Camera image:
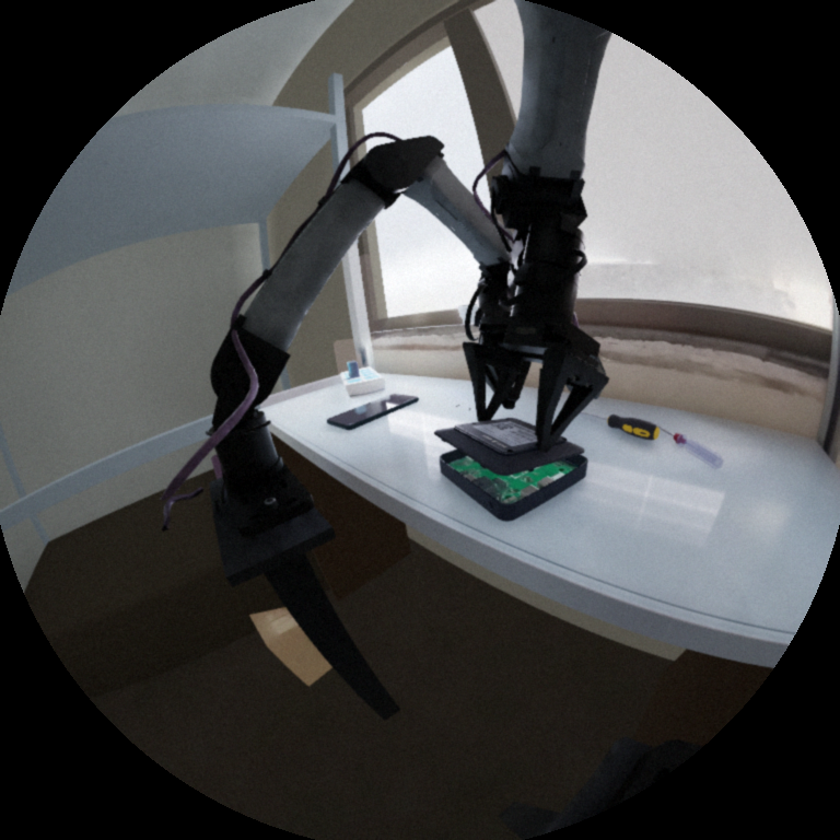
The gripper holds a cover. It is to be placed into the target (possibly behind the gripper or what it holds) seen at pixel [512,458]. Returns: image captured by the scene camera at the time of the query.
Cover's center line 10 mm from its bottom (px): (509, 434)

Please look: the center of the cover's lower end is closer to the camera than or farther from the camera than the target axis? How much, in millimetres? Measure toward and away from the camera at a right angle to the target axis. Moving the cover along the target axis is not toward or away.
3 mm closer
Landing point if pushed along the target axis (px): (508, 460)

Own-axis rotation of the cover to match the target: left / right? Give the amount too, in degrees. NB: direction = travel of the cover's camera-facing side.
1 deg right
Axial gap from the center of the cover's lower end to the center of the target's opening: 16 mm
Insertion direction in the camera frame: [0.12, 0.93, 0.33]

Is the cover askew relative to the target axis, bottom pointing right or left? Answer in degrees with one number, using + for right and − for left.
-7
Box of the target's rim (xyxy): [437, 428, 590, 506]
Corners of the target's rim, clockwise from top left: (437, 456), (515, 428), (590, 459), (506, 506)
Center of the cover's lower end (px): (508, 444)

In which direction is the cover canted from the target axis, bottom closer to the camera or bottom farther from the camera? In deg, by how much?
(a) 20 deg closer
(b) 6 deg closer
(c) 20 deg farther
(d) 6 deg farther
b

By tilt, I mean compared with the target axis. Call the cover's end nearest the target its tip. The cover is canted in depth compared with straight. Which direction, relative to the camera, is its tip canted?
Toward the camera
